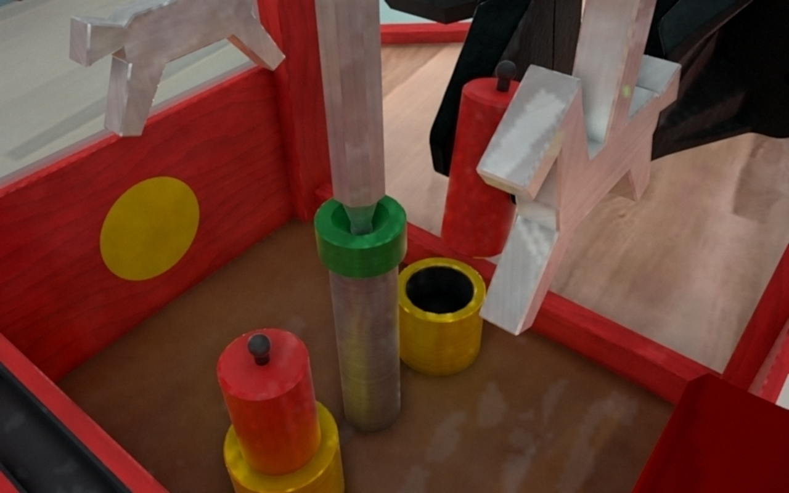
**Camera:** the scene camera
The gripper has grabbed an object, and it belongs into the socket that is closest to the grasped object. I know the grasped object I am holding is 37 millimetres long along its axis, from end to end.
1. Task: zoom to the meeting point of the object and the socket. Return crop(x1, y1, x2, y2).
crop(310, 30, 670, 390)
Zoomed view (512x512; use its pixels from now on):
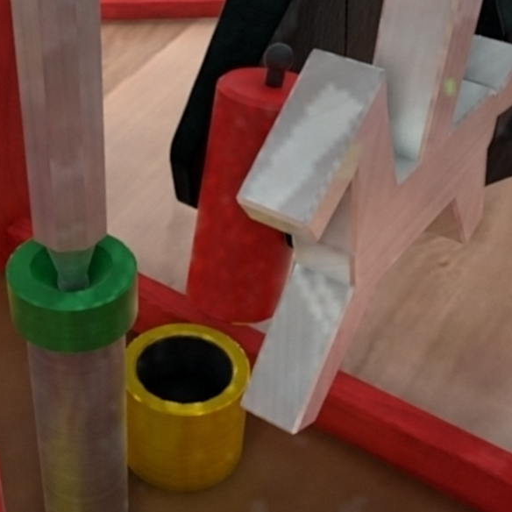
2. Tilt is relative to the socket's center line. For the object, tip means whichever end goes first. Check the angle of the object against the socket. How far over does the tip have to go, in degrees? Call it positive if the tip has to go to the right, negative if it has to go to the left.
+5°
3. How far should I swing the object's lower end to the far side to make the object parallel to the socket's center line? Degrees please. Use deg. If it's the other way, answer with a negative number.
9
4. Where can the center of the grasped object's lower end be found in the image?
(232, 299)
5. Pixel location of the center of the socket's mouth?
(184, 366)
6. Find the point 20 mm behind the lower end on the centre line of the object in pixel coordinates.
(257, 172)
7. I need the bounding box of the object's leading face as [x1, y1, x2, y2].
[184, 274, 281, 327]
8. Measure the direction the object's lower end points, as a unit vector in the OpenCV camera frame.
[-0.09, 0.83, 0.55]
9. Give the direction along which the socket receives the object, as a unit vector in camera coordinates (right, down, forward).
[0.01, 0.75, 0.66]
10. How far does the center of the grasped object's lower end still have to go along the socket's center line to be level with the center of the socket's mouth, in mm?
13.8 mm
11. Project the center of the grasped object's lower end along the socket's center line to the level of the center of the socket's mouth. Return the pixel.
(227, 367)
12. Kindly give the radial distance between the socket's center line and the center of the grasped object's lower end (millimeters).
6.5 mm
